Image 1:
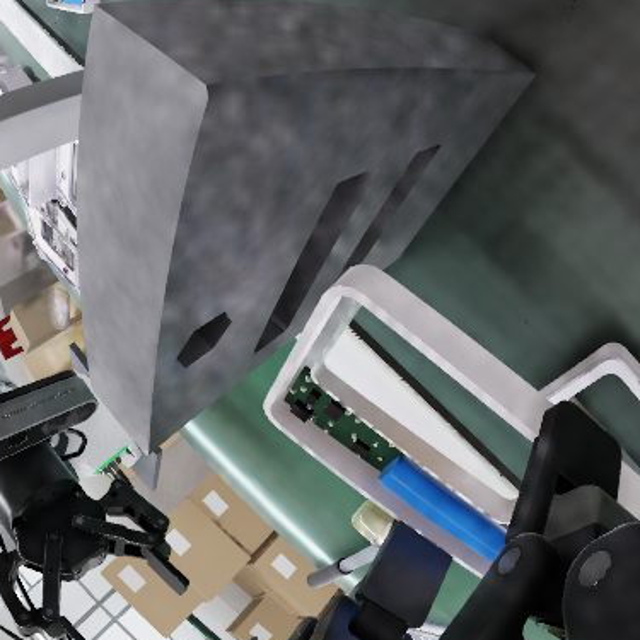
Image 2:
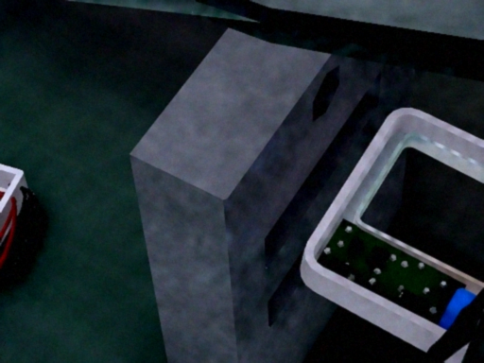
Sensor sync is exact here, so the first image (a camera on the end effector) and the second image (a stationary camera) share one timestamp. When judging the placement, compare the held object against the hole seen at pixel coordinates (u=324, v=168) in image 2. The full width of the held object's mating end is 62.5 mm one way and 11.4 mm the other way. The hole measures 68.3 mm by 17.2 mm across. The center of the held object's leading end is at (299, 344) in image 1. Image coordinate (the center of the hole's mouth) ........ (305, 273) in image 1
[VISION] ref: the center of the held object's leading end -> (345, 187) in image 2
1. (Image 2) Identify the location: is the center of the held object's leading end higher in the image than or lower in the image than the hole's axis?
lower

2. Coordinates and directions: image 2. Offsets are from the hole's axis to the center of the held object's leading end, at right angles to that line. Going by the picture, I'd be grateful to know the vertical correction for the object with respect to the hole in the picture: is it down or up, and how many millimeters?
Up, 2.4 mm

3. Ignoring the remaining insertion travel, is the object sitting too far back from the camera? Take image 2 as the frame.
No.

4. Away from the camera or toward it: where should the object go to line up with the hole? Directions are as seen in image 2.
Away from it

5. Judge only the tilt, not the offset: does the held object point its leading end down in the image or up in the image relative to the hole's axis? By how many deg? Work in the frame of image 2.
up, 3 degrees

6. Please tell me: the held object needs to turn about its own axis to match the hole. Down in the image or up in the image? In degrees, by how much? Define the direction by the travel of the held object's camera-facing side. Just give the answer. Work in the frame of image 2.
down, 2 degrees

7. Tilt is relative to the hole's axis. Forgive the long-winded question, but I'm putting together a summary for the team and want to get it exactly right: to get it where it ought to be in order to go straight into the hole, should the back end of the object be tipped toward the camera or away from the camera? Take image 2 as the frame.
Toward

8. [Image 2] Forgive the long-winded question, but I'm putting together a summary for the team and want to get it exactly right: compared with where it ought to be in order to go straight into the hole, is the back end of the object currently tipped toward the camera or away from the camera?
Away
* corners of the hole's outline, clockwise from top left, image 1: (337, 182), (381, 165), (287, 329), (251, 356)
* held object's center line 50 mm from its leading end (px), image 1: (451, 457)
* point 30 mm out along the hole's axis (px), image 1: (389, 351)
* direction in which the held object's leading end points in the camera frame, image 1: [-0.80, -0.60, 0.00]
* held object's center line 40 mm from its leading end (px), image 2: (474, 254)
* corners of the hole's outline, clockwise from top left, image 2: (381, 70), (378, 105), (266, 270), (264, 239)
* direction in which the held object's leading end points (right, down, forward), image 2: [-0.87, -0.46, 0.20]
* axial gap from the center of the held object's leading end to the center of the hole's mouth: 11.9 mm
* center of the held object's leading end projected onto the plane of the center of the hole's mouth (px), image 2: (308, 170)
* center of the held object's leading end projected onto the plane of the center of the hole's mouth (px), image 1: (267, 313)

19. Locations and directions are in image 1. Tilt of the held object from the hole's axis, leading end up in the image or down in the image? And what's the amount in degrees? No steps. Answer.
down, 6 degrees

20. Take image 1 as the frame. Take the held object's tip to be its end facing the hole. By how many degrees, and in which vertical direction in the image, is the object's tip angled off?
6° down
